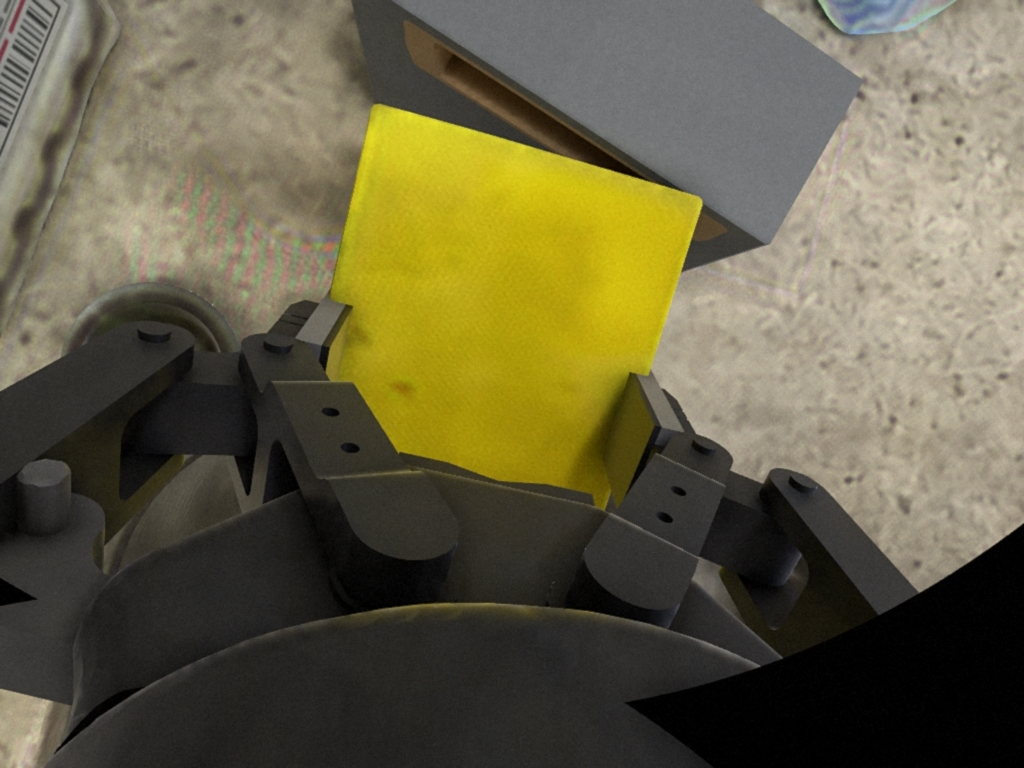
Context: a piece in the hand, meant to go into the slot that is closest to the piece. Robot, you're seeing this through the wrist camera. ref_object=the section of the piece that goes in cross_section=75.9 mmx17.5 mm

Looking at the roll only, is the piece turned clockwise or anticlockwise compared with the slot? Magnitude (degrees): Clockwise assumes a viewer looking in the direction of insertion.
Clockwise, 4°

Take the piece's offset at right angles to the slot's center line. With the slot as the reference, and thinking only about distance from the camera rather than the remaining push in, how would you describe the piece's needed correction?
Further from the camera

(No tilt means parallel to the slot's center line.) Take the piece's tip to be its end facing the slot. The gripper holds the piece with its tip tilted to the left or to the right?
The tip is tilted to the left.

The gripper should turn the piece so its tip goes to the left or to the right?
So the tip goes to the right.

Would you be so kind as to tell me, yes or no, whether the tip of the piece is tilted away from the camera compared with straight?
No

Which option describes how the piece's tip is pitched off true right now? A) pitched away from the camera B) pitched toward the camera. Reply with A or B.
B
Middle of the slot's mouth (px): (564, 141)
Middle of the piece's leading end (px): (542, 152)
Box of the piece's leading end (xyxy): [373, 99, 699, 198]
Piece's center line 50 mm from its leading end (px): (486, 363)
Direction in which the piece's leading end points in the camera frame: [0.26, -0.93, -0.24]
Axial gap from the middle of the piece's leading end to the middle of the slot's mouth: 12.5 mm
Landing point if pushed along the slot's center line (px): (570, 104)
